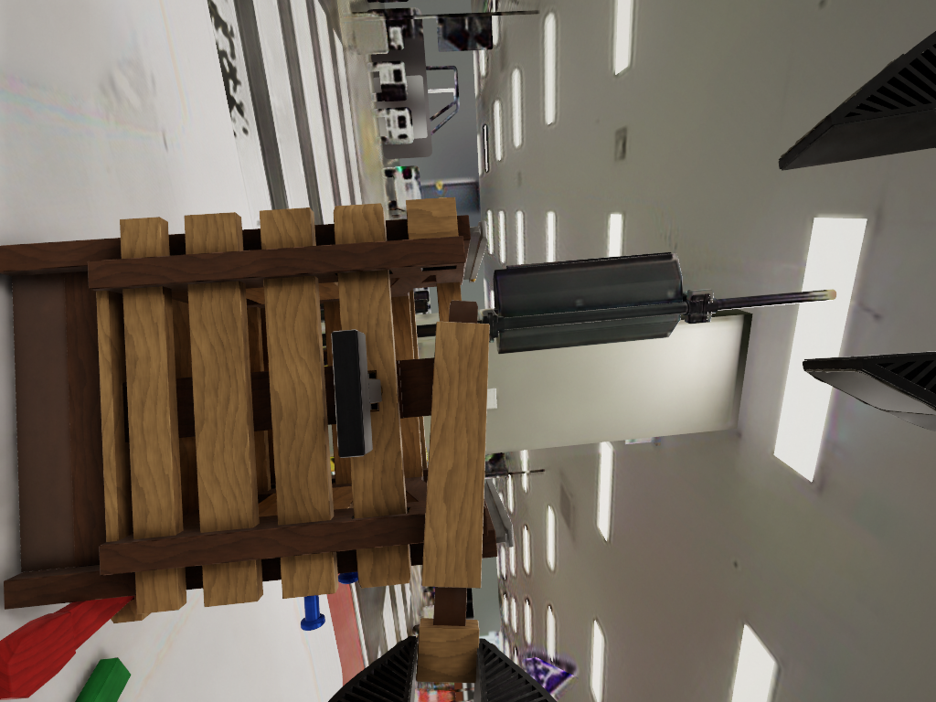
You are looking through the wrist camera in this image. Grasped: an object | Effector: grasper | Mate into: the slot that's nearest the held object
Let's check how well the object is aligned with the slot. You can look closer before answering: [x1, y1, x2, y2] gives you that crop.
[340, 210, 540, 410]
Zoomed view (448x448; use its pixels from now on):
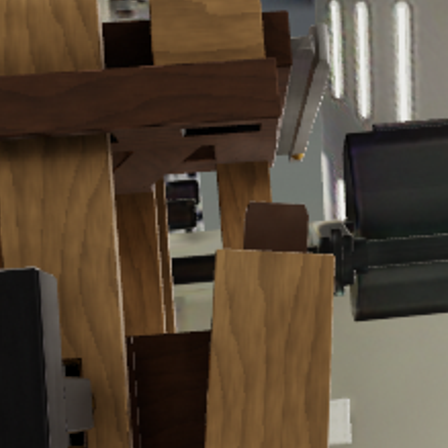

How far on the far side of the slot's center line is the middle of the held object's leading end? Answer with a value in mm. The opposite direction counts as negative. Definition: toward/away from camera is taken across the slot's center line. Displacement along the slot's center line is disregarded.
-9.5

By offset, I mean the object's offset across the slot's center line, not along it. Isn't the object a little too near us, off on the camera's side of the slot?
Yes

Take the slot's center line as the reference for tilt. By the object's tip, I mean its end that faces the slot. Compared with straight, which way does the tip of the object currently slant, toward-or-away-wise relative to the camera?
Away from the camera

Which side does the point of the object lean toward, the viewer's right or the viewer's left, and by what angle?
The viewer's right, 7.2°

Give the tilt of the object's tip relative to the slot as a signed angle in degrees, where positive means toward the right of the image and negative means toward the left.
+7.2°

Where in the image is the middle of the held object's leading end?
x=277, y=205

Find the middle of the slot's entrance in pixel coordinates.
x=221, y=130

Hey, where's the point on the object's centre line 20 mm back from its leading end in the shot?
x=272, y=307

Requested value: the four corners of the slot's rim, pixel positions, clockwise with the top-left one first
x=184, y=129, x=257, y=124, x=257, y=131, x=185, y=136

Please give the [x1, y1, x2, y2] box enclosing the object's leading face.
[247, 200, 307, 209]

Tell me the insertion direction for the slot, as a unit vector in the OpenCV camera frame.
[-0.08, -1.00, 0.05]

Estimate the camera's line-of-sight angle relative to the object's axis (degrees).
72.7

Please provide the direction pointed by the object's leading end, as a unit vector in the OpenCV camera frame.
[0.04, -0.98, 0.19]

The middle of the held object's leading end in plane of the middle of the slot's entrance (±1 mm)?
no

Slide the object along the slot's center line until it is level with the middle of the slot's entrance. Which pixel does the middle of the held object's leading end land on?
x=269, y=114

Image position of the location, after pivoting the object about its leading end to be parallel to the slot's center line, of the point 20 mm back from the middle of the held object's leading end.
x=285, y=309
